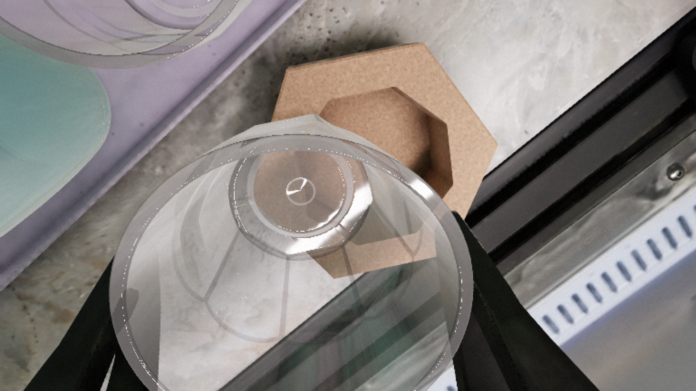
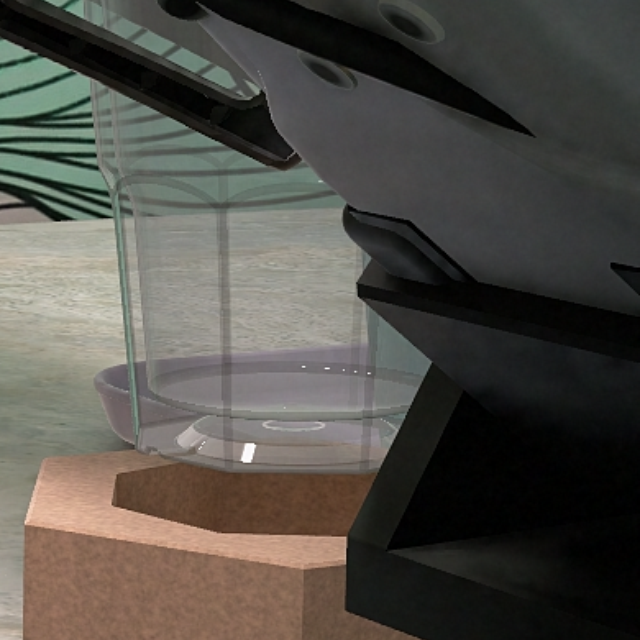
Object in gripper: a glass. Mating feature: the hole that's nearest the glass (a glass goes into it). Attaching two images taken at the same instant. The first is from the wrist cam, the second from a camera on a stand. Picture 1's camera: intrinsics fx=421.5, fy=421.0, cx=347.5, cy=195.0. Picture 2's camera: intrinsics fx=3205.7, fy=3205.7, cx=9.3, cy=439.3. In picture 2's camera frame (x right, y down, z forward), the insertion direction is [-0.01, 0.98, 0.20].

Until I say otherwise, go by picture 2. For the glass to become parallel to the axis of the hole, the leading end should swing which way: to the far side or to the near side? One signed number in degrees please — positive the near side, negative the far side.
0
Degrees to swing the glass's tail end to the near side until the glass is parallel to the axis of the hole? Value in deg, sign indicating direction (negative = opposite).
0
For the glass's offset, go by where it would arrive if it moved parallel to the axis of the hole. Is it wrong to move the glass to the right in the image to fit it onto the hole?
No
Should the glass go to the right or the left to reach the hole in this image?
The right
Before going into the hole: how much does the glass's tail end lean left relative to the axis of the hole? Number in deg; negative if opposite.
1
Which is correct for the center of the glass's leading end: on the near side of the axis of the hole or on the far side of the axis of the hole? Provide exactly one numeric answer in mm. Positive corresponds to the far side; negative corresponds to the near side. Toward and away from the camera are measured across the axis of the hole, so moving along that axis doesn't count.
34
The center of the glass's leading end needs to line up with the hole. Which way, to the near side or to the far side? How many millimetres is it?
Near side, 34 mm
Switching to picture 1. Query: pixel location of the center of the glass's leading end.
x=300, y=188
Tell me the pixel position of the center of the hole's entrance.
x=375, y=170
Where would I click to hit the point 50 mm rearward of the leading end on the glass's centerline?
x=301, y=237
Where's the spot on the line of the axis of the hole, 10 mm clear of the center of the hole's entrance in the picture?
x=379, y=177
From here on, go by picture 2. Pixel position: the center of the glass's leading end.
x=293, y=444
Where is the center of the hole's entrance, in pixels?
x=297, y=494
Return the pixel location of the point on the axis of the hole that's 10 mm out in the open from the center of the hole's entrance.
x=298, y=441
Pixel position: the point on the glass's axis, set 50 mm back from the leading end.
x=297, y=190
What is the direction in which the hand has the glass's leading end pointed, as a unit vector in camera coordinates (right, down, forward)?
[0.00, 0.98, 0.20]
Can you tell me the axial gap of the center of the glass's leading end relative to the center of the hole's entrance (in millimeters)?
3 mm
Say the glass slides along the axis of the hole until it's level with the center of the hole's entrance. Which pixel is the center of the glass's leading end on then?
x=292, y=457
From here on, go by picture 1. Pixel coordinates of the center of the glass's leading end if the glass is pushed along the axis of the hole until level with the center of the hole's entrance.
x=300, y=186
